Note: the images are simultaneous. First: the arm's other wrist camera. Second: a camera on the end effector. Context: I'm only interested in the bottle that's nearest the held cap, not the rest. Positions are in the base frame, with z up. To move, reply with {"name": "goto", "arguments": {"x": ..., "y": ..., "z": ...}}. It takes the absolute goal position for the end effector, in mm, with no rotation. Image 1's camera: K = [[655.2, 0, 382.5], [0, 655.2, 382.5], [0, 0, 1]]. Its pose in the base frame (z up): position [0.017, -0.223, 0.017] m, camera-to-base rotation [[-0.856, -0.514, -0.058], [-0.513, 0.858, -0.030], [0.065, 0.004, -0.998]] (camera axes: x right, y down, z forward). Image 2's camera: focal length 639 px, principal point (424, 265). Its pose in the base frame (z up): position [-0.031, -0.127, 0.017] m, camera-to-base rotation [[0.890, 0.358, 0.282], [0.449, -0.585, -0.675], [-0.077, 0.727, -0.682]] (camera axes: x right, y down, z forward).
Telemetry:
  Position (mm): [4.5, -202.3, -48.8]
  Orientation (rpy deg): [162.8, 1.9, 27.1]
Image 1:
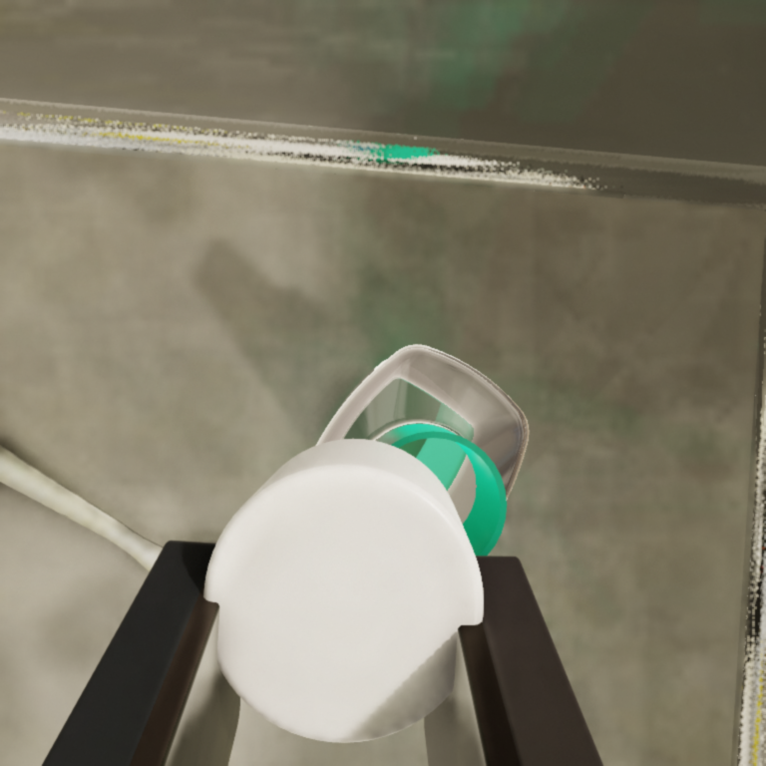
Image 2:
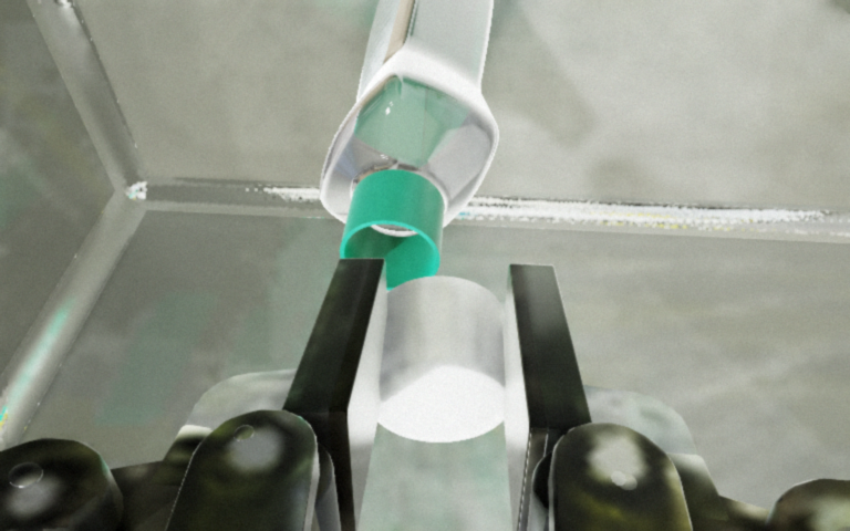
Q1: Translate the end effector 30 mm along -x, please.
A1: {"name": "goto", "arguments": {"x": -25.5, "y": -202.3, "z": -48.8}}
